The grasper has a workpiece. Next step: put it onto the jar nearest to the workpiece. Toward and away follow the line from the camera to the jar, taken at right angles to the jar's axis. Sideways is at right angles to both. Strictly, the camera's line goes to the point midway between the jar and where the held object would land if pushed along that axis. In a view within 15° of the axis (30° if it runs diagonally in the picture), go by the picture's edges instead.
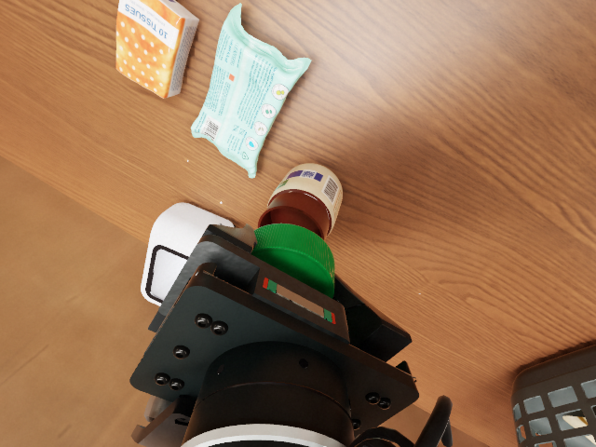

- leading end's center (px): (285, 263)
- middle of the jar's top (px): (290, 235)
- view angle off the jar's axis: 42°
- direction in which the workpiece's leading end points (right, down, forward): [0.10, -0.54, 0.84]
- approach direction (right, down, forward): [0.28, -0.57, 0.77]
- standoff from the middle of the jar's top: 0.0401 m
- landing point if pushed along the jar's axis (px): (301, 229)

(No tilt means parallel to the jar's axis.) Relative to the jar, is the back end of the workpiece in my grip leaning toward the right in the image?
Yes

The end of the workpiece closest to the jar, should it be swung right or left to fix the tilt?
It should be swung right.

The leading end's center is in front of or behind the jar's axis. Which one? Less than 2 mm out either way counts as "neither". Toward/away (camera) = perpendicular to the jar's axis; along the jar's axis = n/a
in front

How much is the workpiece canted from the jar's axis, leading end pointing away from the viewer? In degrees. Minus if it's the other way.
7
